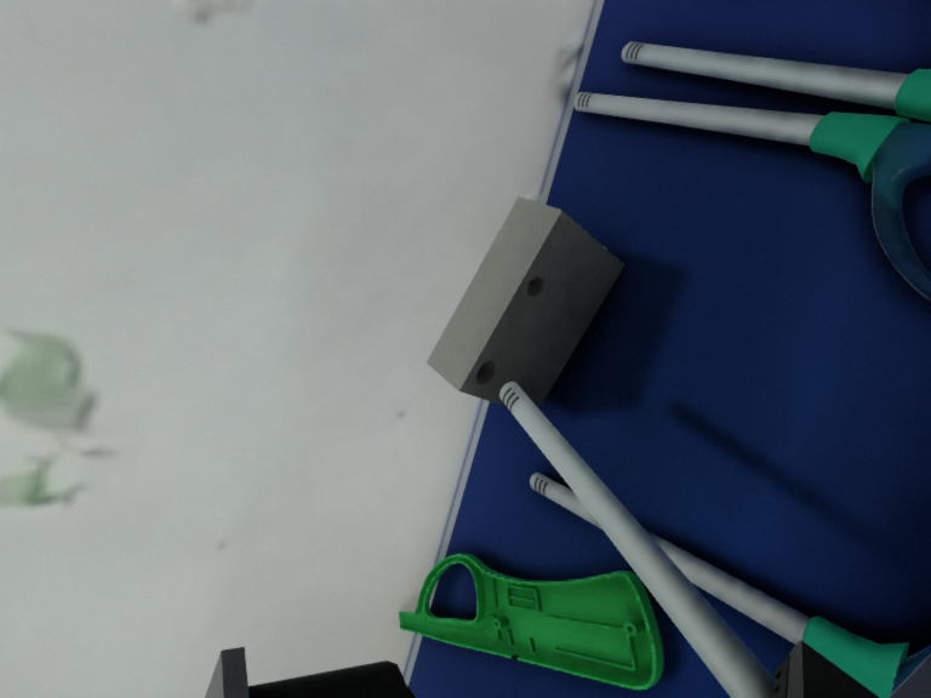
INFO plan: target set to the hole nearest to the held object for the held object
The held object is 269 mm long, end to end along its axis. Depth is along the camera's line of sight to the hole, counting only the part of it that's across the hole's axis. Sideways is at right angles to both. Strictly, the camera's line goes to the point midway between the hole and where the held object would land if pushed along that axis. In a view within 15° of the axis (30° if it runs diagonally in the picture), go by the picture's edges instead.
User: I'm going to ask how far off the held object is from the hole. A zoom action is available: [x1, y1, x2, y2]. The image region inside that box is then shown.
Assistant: [430, 300, 590, 460]
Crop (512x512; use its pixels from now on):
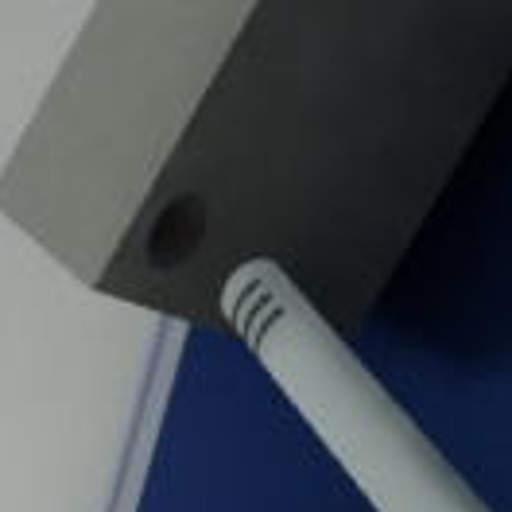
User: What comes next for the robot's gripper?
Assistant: Swing the held object's rear end 7° toward the top of the picture and 7° to the far side, pivoting on its leading end. Shift the held object 5.5 mm to the far side. Then slide it straight in.
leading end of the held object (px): [247, 285]
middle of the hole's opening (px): [177, 231]
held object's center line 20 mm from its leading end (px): [342, 391]
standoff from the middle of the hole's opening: 17.9 mm
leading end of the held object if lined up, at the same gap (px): [272, 305]
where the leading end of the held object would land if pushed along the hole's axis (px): [152, 211]
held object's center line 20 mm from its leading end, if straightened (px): [371, 381]
